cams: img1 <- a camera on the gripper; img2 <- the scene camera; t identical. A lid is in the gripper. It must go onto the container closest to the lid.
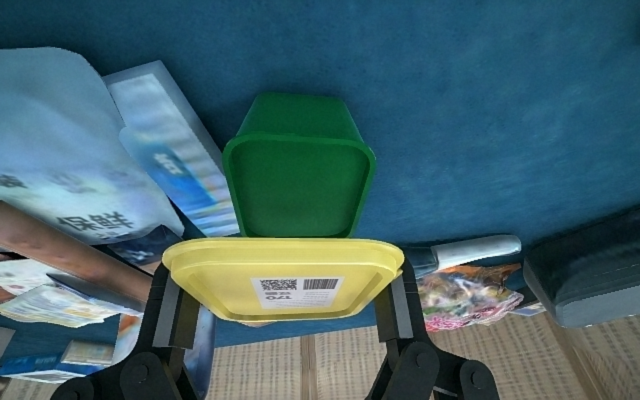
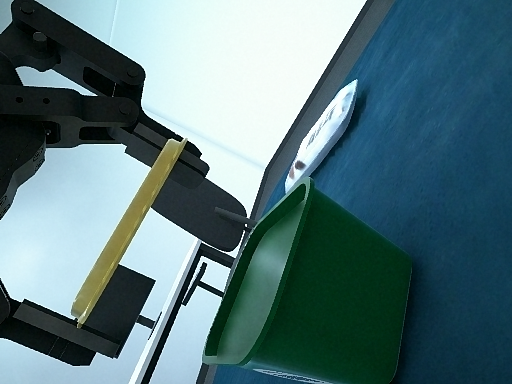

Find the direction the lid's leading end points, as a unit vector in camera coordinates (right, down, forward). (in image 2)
[0.84, 0.49, 0.23]
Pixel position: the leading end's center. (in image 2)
(131, 236)
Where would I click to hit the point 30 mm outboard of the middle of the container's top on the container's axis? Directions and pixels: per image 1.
(299, 251)
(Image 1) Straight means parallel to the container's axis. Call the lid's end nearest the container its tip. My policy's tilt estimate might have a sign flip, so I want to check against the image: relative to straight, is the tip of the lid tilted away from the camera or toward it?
The tip is tilted toward the camera.
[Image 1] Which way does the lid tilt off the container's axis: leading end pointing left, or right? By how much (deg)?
1 degree left
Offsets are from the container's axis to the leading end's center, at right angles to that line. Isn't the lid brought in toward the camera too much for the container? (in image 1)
Yes
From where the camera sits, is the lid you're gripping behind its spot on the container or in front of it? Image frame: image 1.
In front
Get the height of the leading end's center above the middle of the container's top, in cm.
5.16
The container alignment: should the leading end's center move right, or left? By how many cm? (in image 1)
0.37 cm right
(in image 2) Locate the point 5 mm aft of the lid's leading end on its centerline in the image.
(120, 231)
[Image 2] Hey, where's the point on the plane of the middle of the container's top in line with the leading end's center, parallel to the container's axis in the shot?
(241, 286)
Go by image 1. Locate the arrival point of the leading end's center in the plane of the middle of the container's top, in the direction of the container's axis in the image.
(293, 192)
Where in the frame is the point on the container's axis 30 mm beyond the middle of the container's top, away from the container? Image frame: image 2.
(185, 244)
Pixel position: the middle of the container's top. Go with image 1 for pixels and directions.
(299, 203)
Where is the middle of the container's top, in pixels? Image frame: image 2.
(250, 274)
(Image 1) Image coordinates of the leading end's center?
(290, 286)
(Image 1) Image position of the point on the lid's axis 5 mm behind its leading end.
(290, 298)
